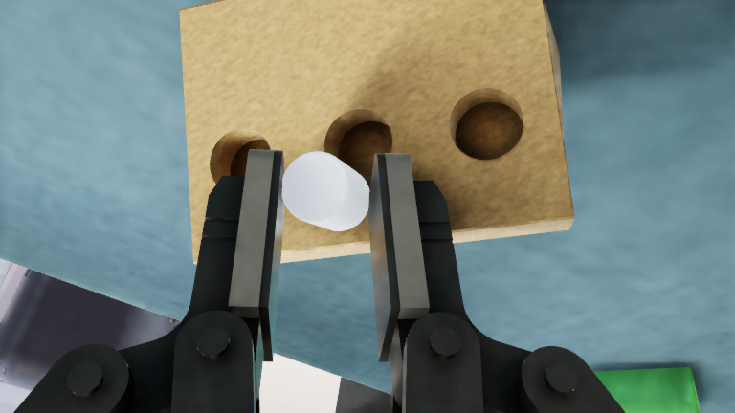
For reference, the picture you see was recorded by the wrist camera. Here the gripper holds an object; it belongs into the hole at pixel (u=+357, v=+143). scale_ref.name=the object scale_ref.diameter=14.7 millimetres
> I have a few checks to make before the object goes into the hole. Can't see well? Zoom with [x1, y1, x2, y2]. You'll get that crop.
[200, 50, 460, 310]
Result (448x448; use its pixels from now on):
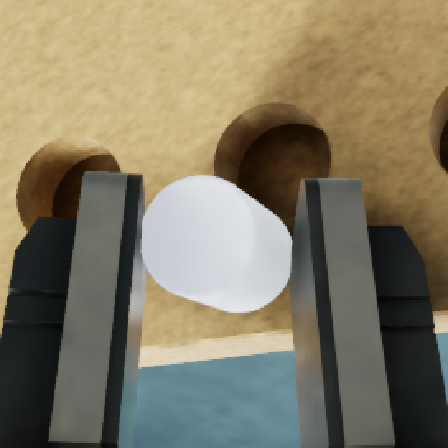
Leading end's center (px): (241, 258)
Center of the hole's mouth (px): (271, 161)
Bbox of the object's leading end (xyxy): [188, 203, 295, 313]
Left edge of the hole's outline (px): (213, 164)
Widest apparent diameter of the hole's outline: 122 px
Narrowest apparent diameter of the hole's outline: 114 px
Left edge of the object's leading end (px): (188, 260)
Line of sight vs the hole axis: 20°
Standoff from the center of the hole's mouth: 2.1 mm
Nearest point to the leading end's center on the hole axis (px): (267, 158)
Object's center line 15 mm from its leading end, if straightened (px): (206, 241)
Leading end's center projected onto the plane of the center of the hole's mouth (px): (245, 260)

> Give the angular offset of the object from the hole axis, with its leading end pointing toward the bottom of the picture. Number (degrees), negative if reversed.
0

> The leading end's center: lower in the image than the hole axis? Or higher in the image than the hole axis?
Lower
